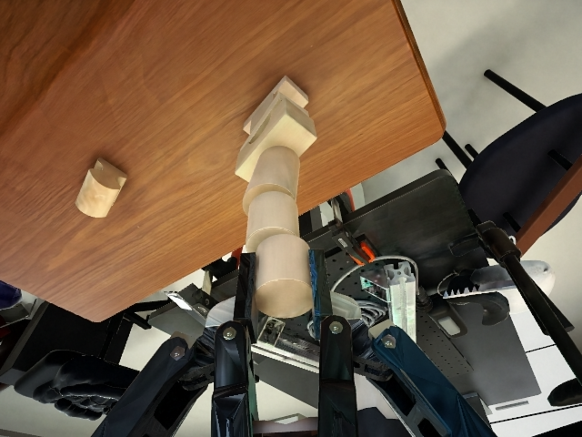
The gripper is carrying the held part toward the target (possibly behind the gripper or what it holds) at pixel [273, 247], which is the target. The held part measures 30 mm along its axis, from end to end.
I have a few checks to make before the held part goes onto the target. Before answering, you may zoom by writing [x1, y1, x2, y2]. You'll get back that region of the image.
[190, 210, 310, 330]
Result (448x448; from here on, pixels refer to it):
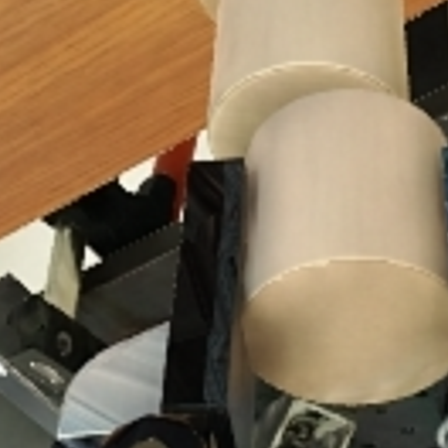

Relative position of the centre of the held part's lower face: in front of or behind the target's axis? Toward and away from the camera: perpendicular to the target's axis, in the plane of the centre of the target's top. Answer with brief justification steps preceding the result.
Leading end at (348, 163), target at (310, 139)
Gap along the axis ≈ 1.5 mm
Pushed straight on, it lands at (348, 155)
Its miss has a component of 16.1 px away from the viewer
Scale that way ≈ 4.84 px/mm
Offset = 16.1 / 4.84 = 3.3 mm
=> behind

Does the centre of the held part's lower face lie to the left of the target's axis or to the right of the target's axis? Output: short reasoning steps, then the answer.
Leading end at (348, 163), target at (310, 139)
Gap along the axis ≈ 1.5 mm
Pushed straight on, it lands at (348, 155)
Its miss has a component of 38.1 px to the right
Scale that way ≈ 7.12 px/mm
Offset = 38.1 / 7.12 = 5.4 mm
=> right

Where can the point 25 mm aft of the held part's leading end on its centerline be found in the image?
(350, 307)

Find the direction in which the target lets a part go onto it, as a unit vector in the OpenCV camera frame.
[-0.04, -0.67, 0.74]

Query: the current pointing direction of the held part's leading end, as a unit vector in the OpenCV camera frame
[-0.03, -0.63, 0.78]

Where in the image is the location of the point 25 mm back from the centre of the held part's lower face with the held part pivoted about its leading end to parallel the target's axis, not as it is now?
(352, 315)
